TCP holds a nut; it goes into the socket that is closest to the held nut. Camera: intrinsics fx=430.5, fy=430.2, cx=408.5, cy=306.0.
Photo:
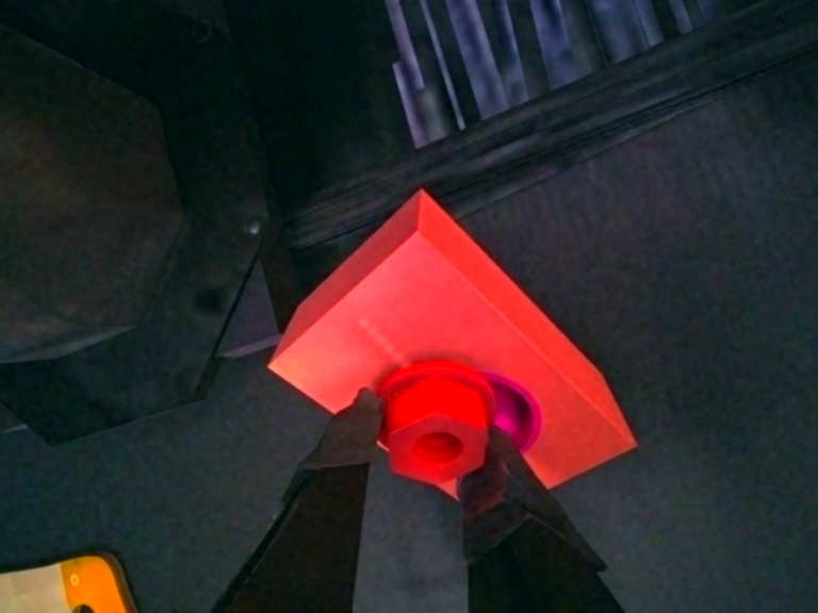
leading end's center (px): [432, 410]
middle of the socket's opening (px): [468, 426]
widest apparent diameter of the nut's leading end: 126 px
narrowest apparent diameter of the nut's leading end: 91 px
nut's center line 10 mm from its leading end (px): [436, 439]
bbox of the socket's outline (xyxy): [405, 377, 533, 467]
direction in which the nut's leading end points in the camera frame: [-0.05, -0.52, 0.85]
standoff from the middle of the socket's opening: 6.1 mm
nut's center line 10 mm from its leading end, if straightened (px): [432, 439]
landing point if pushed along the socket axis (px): [432, 394]
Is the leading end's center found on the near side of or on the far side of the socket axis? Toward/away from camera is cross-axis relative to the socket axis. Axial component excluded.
near side
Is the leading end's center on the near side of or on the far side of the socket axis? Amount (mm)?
near side, 13.1 mm
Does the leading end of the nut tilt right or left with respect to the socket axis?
left
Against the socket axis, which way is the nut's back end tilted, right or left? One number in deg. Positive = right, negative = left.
6
